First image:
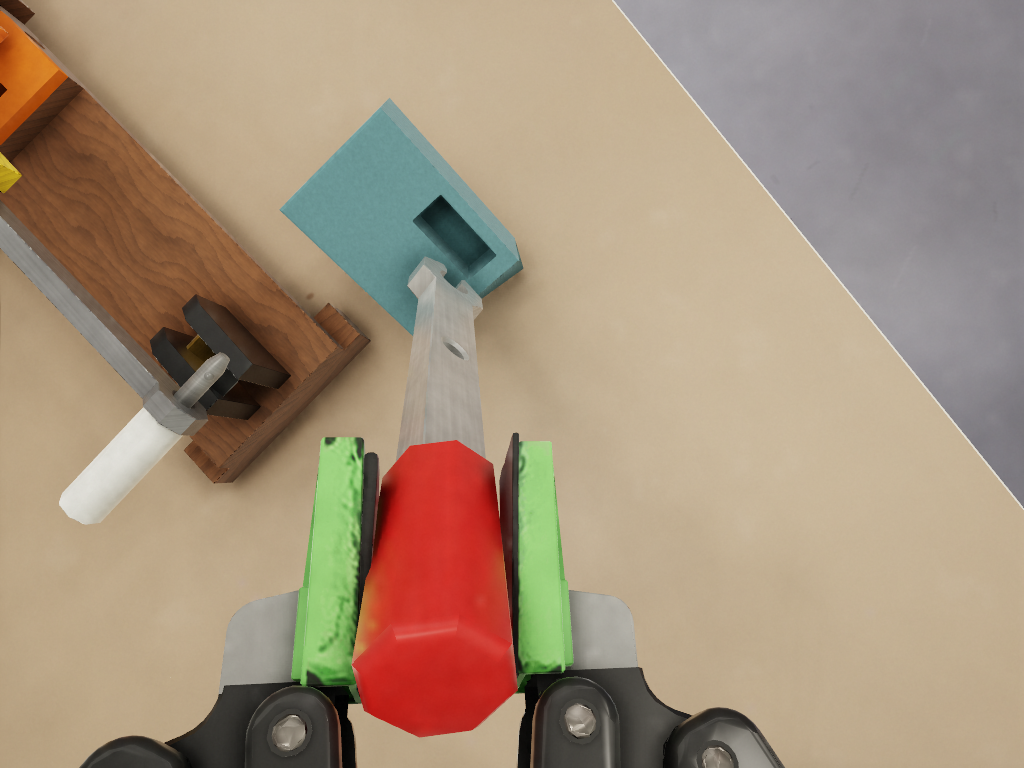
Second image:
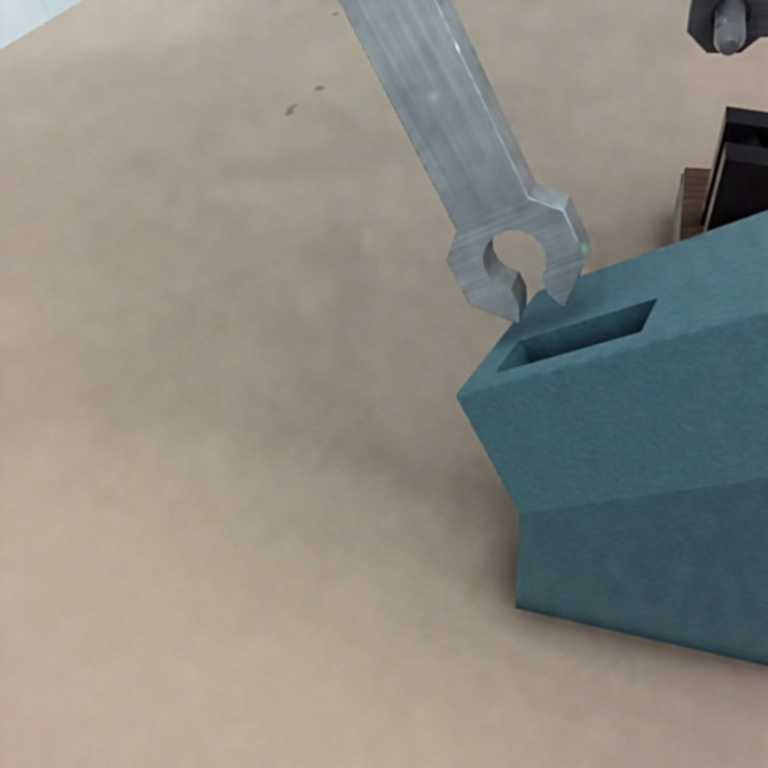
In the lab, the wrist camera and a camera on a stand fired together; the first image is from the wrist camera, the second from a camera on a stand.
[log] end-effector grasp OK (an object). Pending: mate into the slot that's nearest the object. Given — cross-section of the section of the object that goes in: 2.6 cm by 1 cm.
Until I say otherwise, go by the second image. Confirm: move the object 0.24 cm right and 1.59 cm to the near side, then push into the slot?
Not yet. Tilt the object's tail end 4 degrees to the far side, pivoting on its leading end. Roll it 9 degrees clockwise, as seen from its tail end. Then make that move, and slide it straight in.
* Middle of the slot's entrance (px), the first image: [455, 238]
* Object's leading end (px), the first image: [446, 282]
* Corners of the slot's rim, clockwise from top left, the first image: [411, 220], [440, 194], [497, 255], [468, 279]
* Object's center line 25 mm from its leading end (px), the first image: [445, 303]
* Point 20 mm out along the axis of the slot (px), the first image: [454, 255]
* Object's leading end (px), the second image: [544, 305]
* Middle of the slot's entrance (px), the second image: [573, 337]
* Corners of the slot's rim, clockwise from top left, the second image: [518, 341], [658, 297], [641, 331], [493, 373]
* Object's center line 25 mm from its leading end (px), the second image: [492, 199]
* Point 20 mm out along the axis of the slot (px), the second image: [528, 244]
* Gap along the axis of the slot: 0.38 cm
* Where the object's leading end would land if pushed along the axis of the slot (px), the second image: [552, 321]
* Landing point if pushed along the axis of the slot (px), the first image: [446, 278]
